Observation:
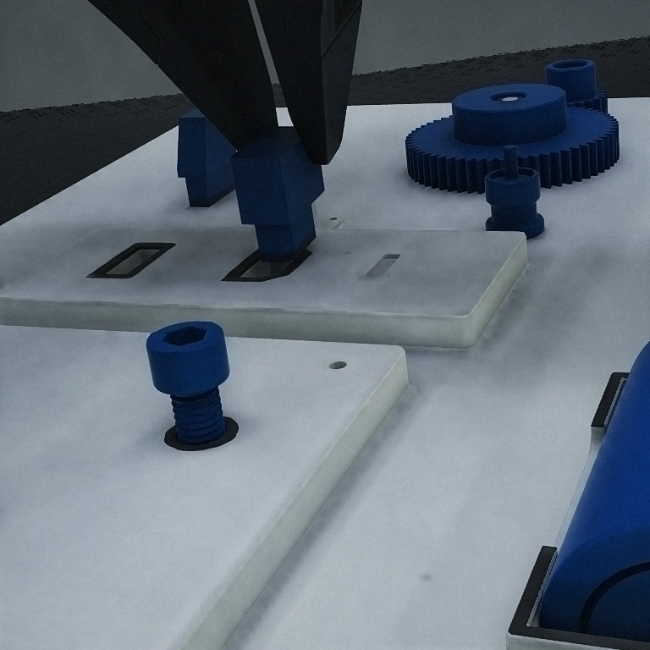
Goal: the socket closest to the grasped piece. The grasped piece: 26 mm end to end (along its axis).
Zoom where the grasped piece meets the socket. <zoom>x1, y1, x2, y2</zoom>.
<zoom>170, 110, 370, 310</zoom>
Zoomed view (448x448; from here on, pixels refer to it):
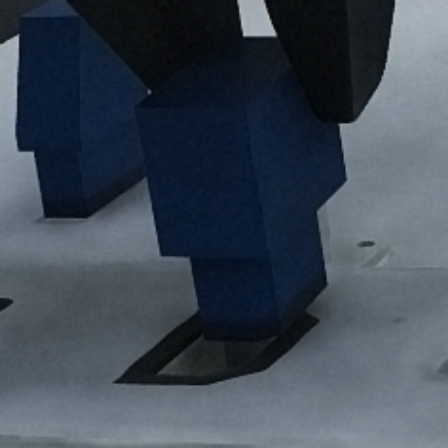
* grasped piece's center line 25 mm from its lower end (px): (233, 79)
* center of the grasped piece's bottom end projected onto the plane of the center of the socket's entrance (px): (273, 327)
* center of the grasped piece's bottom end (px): (270, 308)
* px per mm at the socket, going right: 9.7
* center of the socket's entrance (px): (225, 342)
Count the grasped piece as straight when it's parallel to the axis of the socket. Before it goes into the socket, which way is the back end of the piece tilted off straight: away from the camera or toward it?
The back end is tilted 4° toward the camera.
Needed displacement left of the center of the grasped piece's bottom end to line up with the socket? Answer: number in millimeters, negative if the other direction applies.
5
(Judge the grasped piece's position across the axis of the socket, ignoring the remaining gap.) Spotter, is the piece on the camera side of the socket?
No
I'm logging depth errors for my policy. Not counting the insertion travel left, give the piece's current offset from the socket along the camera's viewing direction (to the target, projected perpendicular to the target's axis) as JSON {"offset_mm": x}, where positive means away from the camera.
{"offset_mm": 3}
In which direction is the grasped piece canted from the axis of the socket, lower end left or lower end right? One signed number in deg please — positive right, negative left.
1
